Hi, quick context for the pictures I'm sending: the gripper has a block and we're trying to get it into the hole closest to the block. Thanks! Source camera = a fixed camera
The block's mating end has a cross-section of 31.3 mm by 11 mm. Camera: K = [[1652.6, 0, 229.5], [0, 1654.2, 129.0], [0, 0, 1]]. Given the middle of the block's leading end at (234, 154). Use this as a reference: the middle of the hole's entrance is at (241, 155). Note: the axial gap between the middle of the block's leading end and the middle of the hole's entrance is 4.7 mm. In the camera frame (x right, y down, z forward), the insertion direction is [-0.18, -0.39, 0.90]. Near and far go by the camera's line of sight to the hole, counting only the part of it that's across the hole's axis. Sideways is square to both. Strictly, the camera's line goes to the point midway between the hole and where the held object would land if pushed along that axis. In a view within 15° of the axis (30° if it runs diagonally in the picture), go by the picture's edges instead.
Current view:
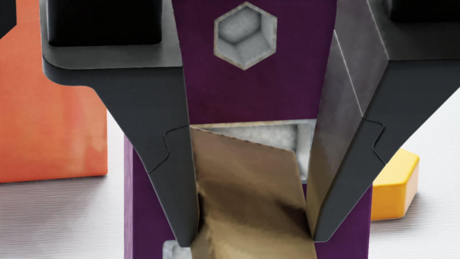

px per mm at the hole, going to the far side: 3.4
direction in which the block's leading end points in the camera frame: [-0.15, -0.58, 0.80]
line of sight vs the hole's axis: 27 degrees
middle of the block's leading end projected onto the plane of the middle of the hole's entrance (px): (231, 146)
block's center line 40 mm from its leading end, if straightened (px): (264, 221)
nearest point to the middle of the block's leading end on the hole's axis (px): (245, 162)
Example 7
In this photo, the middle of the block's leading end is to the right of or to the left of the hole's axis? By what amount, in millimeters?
left, 2 mm
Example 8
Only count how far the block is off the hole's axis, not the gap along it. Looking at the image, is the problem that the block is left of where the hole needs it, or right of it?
It's left of it.
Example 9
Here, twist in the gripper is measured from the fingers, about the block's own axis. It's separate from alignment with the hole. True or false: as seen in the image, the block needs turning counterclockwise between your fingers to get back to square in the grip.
True
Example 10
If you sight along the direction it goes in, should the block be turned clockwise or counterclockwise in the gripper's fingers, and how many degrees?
Counterclockwise, 19 degrees
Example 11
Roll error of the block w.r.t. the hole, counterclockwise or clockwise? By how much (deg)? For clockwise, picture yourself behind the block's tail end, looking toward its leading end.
clockwise, 19 degrees
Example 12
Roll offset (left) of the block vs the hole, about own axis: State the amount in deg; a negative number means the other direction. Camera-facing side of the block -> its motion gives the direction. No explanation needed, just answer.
-19
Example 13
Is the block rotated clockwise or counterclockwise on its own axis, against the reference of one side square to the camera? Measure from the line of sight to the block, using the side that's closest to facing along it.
clockwise
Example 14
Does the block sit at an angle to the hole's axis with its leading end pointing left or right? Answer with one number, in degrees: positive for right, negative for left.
6
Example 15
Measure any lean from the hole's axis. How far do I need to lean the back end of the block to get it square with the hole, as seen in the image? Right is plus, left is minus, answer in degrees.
6°
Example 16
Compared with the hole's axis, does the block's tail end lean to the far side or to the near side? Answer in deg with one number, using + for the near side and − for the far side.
-11
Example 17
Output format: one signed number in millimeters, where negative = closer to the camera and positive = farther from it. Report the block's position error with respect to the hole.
-3
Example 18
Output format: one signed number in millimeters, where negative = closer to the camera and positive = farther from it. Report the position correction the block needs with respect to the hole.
3
